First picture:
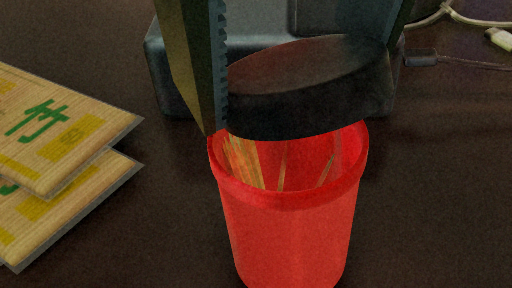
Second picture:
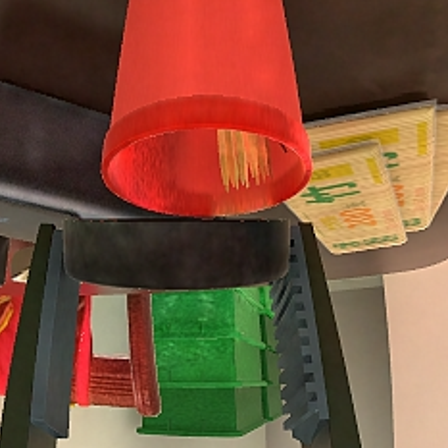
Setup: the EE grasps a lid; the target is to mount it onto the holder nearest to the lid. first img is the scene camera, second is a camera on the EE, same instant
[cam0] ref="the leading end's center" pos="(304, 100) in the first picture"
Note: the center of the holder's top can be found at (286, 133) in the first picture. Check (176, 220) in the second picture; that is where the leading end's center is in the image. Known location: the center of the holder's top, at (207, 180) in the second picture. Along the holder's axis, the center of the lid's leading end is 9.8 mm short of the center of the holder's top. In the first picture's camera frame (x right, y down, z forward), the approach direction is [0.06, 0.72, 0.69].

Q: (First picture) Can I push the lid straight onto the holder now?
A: No. Tilt the lid's back end 11° right and 17° to the near side, pivoting on its leading end. Shift the lid 5.6 mm left and 4.4 mm to the near side. Then slide it straight on.
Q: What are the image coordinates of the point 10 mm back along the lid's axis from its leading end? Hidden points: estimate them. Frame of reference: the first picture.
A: (298, 69)
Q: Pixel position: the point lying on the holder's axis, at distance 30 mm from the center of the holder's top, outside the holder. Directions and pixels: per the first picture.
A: (284, 51)
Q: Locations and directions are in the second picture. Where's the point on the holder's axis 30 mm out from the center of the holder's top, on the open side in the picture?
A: (207, 306)
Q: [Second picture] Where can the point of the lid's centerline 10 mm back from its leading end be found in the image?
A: (176, 263)
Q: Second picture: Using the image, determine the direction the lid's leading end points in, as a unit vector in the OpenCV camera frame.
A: [0.00, -1.00, 0.05]
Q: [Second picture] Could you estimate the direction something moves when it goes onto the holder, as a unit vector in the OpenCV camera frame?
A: [0.00, -0.92, 0.40]
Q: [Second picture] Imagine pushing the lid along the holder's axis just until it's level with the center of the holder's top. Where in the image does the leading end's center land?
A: (177, 181)
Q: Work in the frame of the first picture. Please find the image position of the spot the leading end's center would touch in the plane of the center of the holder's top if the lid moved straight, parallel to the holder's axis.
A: (304, 124)
